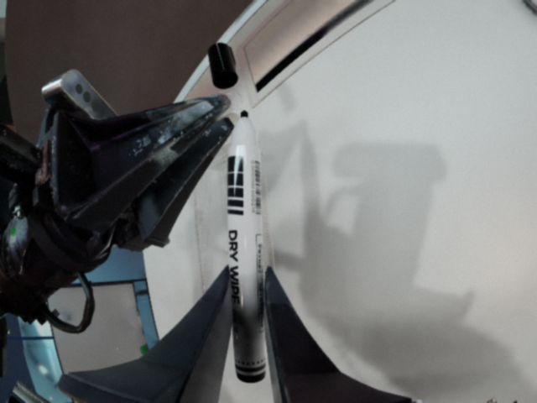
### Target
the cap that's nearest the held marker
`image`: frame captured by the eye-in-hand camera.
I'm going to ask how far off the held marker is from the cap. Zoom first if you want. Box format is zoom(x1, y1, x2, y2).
zoom(190, 50, 340, 200)
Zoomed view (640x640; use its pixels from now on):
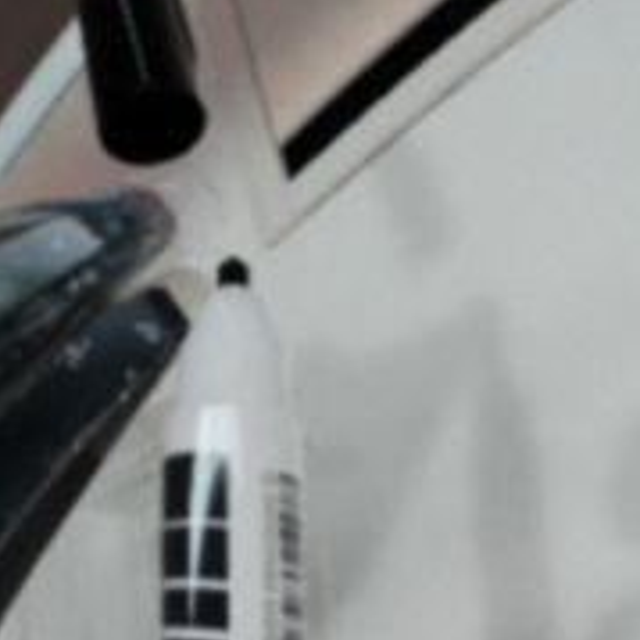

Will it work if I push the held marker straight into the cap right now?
Not yet. Tilt the held marker's back end 13 degrees right and 8 degrees closer to the camera, pivoting on its leading end. Shift the held marker 6 mm left. Then push it straight in.

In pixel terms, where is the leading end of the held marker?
[233, 255]

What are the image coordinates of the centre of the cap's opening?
[152, 127]

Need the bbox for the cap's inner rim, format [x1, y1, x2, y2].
[103, 89, 201, 163]

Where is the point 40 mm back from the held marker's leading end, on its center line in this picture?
[232, 574]

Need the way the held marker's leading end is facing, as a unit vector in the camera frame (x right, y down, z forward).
[-0.03, -0.99, 0.16]

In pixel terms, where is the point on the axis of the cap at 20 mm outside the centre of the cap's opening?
[176, 229]

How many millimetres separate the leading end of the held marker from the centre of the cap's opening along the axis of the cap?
26 mm

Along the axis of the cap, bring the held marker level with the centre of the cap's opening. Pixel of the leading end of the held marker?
[197, 120]
